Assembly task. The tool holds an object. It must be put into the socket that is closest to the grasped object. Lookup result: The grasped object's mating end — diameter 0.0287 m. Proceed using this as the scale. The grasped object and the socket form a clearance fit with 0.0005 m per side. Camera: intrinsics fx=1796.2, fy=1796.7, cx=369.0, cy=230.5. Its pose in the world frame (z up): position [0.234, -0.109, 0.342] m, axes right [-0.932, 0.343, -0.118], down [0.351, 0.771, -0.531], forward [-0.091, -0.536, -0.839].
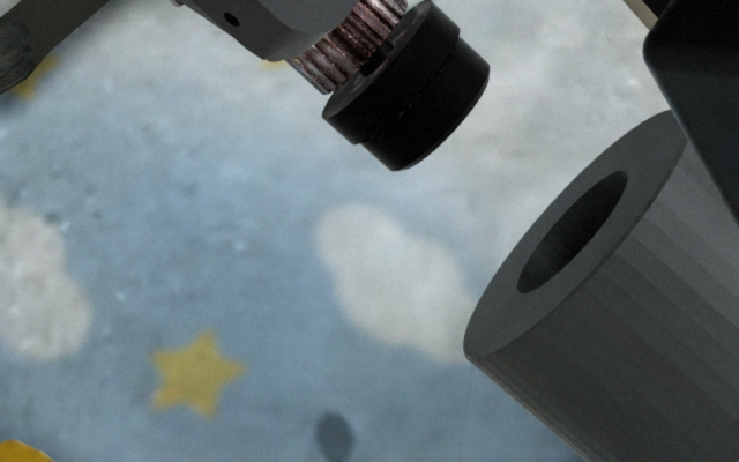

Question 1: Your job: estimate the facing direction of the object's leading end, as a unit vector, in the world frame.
[-0.47, 0.63, -0.62]
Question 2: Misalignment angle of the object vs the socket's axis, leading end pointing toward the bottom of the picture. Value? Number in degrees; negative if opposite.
1
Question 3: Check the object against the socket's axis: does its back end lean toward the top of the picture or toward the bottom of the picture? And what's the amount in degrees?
1° up
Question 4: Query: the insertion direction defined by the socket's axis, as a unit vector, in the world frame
[-0.49, 0.68, -0.55]
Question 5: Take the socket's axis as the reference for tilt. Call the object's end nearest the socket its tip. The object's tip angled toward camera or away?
away
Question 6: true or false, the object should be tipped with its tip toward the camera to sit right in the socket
true
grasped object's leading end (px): [443, 121]
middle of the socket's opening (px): [571, 231]
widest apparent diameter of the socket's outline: 161 px
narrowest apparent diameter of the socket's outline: 37 px
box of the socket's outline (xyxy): [517, 170, 627, 293]
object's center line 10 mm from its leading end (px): [404, 84]
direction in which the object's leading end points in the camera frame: [0.73, 0.65, 0.22]
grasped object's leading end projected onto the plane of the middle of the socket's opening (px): [571, 233]
